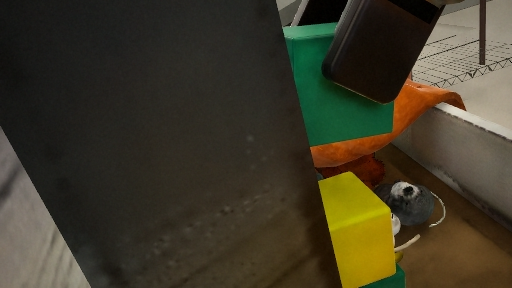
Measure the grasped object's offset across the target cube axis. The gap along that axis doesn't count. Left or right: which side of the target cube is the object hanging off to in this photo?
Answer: right

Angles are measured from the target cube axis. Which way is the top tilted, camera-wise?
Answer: Away from the camera.

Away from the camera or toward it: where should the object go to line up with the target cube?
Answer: Away from it

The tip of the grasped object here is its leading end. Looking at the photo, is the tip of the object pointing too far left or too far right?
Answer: It's pointing too far left.

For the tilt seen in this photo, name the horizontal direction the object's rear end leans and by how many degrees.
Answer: Right, 8°

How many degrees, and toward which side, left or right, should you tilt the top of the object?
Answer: 8 degrees, left
